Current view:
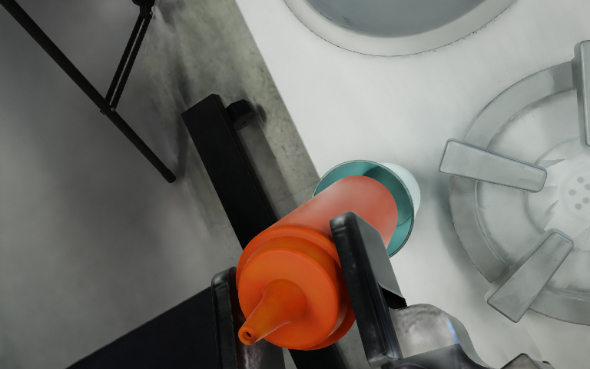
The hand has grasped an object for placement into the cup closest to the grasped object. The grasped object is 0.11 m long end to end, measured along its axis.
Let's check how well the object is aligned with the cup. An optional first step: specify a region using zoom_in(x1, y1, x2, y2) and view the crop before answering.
zoom_in(200, 59, 510, 369)
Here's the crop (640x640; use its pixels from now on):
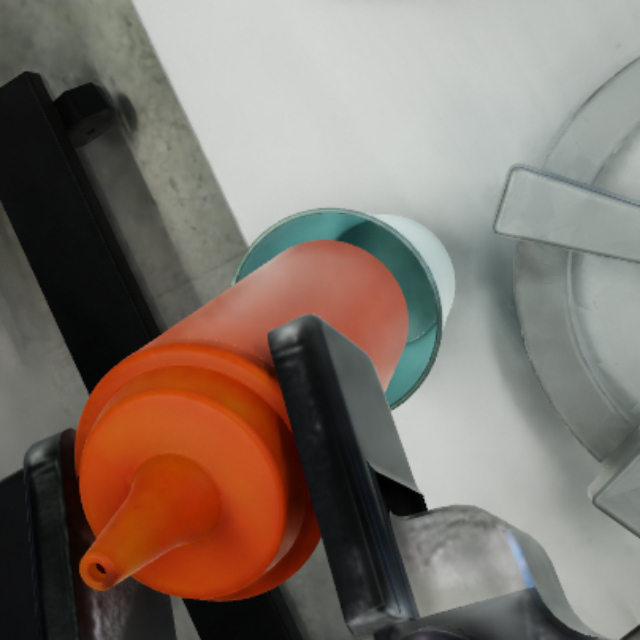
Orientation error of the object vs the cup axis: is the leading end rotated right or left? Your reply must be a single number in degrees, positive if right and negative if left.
-2
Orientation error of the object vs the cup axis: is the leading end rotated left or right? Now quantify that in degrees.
Left, 2°
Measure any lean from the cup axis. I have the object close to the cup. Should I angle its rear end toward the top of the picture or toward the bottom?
Top
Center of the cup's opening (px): [330, 317]
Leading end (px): [327, 318]
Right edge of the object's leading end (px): [409, 322]
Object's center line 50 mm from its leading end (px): [265, 391]
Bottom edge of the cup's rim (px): [328, 420]
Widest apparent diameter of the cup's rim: 210 px
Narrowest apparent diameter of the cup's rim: 200 px
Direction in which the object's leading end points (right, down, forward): [0.33, -0.18, 0.93]
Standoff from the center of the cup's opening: 0.0031 m
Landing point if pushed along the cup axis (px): [331, 315]
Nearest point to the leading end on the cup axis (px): [326, 319]
